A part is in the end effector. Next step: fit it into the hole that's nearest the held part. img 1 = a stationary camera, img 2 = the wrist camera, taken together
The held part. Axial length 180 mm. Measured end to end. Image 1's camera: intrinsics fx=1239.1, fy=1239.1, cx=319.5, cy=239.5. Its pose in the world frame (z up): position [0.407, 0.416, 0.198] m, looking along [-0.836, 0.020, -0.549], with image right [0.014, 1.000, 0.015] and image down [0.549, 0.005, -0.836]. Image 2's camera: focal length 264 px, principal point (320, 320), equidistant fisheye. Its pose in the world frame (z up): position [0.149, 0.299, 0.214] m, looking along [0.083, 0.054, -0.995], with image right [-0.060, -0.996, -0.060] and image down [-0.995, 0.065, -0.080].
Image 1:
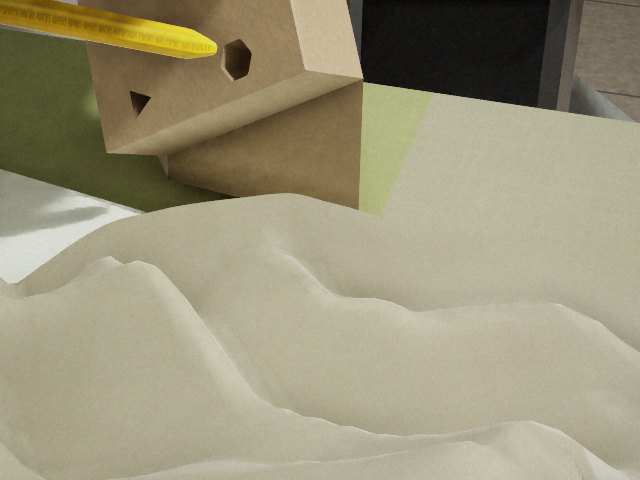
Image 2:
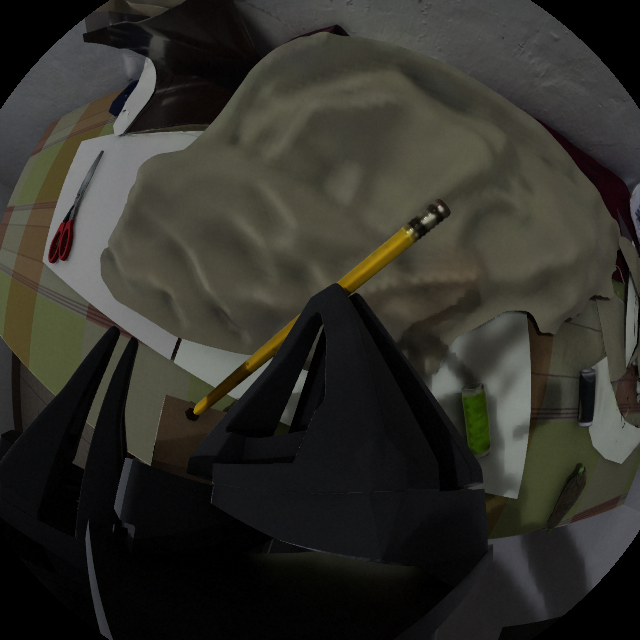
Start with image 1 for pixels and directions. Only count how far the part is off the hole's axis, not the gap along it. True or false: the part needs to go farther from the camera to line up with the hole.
False

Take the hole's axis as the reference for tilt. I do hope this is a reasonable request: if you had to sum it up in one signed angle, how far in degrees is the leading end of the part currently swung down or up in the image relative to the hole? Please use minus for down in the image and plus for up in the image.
-2°

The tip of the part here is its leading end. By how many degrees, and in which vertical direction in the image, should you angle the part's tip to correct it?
2° up

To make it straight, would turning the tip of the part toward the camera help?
No

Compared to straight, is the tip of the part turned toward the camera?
Yes

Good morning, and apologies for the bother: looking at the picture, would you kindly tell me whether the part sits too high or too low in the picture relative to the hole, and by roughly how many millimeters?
Too high, by 2 mm

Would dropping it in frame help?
Yes

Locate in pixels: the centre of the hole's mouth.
(235, 60)

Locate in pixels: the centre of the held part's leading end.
(214, 49)

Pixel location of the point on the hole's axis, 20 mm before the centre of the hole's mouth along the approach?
(185, 52)

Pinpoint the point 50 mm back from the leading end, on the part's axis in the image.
(44, 15)

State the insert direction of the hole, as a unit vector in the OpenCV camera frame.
[0.59, -0.02, 0.81]

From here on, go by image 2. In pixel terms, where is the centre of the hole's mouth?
(192, 414)

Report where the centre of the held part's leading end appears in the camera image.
(195, 412)

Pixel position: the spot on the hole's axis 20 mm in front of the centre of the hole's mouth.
(199, 398)

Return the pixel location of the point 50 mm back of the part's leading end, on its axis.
(232, 380)

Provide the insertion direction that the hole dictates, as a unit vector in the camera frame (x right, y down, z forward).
[-0.54, 0.75, 0.39]

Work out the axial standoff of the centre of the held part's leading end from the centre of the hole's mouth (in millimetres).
7 mm

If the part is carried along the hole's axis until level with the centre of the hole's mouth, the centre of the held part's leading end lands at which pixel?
(193, 417)

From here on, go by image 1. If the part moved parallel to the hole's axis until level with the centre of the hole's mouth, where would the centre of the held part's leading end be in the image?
(231, 51)
